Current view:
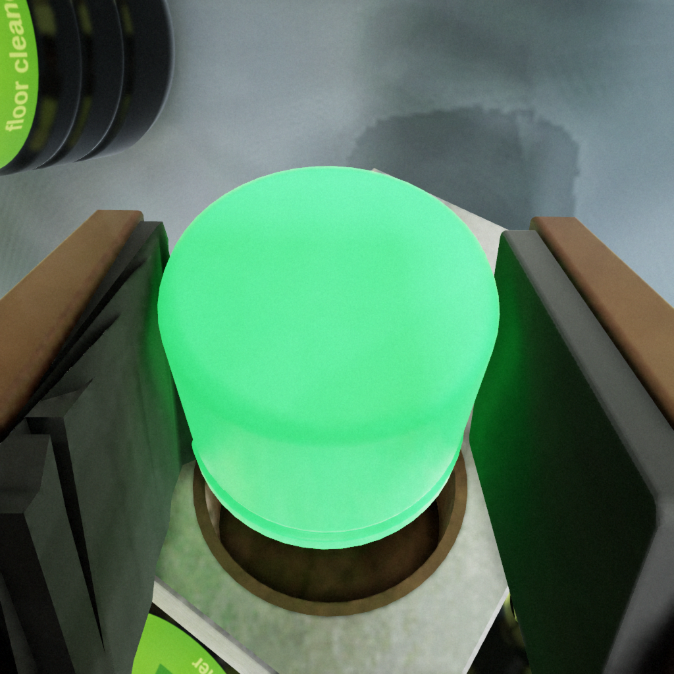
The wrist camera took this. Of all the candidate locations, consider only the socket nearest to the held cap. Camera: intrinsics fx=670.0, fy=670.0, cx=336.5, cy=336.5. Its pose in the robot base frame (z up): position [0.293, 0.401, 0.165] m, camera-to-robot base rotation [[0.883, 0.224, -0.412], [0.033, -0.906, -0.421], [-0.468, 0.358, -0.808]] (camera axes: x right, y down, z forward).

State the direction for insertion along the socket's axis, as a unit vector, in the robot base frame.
[-0.22, -0.87, -0.43]
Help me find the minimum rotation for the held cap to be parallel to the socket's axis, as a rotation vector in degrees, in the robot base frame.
[-3, 0, 2]
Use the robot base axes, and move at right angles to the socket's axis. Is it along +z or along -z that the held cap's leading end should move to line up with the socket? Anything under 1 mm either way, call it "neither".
neither
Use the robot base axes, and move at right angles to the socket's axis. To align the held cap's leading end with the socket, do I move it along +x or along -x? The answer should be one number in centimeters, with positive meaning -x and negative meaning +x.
0.0
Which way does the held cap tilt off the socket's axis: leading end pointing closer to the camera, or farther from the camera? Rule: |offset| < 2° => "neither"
farther
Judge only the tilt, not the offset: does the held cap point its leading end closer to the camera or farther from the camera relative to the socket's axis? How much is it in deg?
farther, 3°
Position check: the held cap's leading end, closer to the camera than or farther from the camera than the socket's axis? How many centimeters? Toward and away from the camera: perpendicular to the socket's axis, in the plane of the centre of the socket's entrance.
0.0 cm
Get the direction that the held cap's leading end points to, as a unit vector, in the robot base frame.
[-0.24, -0.85, -0.47]
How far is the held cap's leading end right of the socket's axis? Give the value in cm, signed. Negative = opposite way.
-0.1
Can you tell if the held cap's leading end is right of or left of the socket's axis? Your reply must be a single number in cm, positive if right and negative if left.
-0.1
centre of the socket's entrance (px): (330, 472)
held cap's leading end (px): (326, 415)
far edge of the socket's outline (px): (332, 368)
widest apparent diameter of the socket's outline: 251 px
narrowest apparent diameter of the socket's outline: 232 px
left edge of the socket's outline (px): (205, 470)
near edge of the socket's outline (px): (328, 602)
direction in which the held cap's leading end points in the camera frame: [-0.02, 0.54, 0.84]
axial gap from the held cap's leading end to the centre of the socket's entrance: 1.6 cm
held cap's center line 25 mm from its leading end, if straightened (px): (328, 267)
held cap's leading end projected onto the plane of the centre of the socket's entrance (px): (326, 473)
